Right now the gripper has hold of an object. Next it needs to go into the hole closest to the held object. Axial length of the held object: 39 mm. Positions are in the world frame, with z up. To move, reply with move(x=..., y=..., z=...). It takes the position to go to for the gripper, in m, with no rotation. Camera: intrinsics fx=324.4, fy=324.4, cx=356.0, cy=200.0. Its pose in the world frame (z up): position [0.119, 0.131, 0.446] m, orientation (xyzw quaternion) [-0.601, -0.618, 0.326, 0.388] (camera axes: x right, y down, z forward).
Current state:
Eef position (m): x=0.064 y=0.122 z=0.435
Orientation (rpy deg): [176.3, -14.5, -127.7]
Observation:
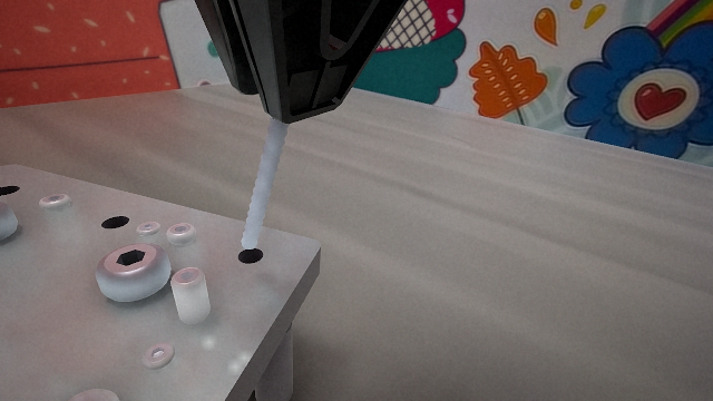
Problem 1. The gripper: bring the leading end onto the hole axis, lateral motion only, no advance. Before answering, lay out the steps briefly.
Now at x=0.064 y=0.122 z=0.435
Move by x=-0.006 y=-0.002 z=0.000
x: 0.064 - 0.006 = 0.058
y: 0.122 - 0.002 = 0.120
z: 0.435 + 0.000 = 0.435
=> move(x=0.058, y=0.120, z=0.435)
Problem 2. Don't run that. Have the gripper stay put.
move(x=0.064, y=0.122, z=0.435)
